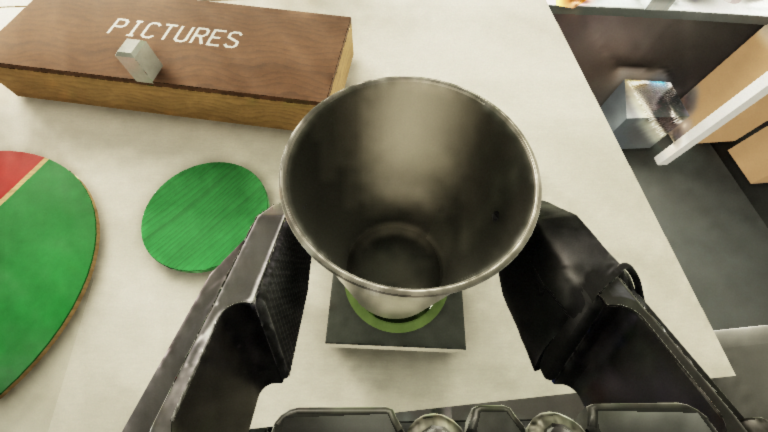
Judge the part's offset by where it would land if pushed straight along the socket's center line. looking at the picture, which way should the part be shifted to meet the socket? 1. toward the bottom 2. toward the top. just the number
2
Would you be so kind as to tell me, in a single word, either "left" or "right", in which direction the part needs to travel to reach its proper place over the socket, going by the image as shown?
right
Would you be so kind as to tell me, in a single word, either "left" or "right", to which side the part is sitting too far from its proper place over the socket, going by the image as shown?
left
